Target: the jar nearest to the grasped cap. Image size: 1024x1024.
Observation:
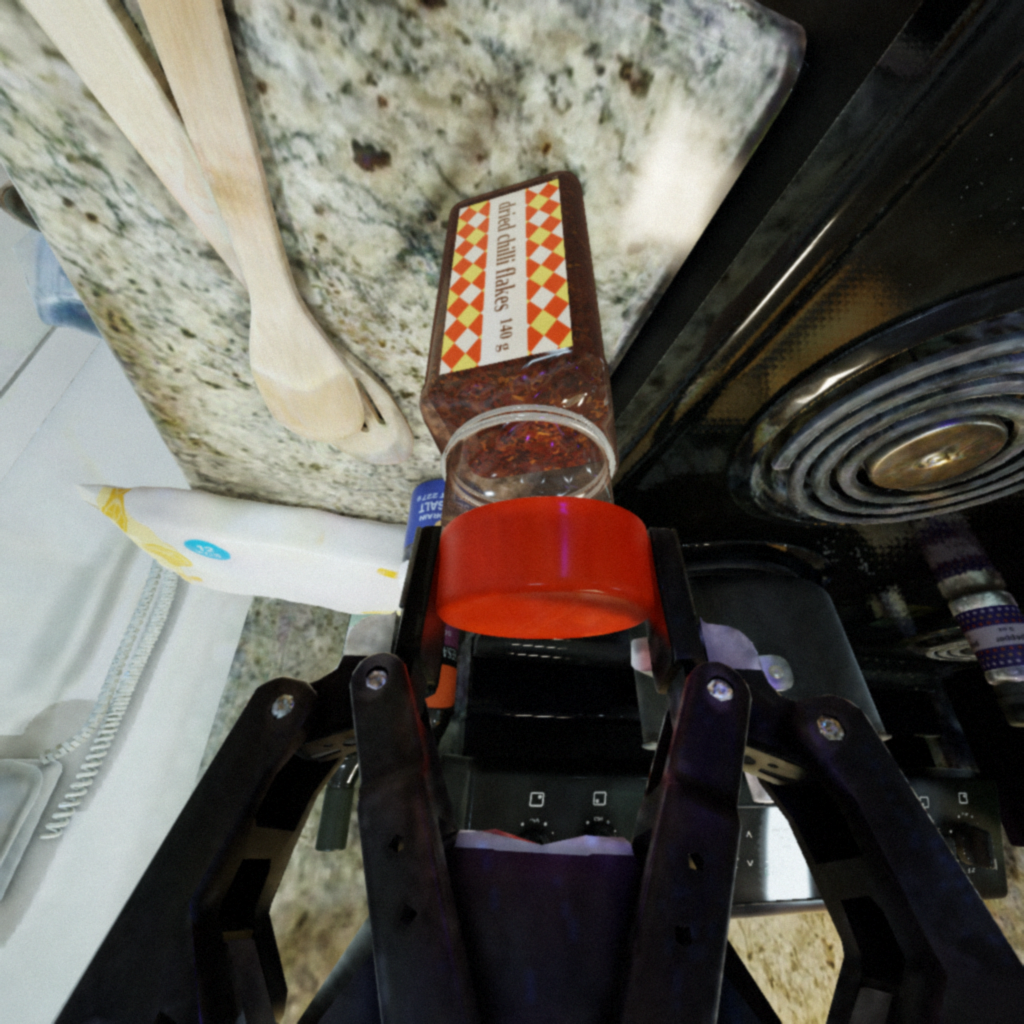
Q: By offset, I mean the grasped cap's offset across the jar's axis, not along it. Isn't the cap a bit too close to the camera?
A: Yes
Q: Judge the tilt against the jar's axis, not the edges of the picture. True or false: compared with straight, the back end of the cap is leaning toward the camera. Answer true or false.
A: false
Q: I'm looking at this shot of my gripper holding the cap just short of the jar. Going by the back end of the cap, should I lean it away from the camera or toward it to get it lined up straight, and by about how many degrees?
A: Toward the camera, 4.0°
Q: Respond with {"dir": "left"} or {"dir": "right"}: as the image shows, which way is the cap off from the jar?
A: {"dir": "right"}
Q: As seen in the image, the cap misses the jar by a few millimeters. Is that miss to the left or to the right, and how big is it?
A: To the right, 4.0 mm
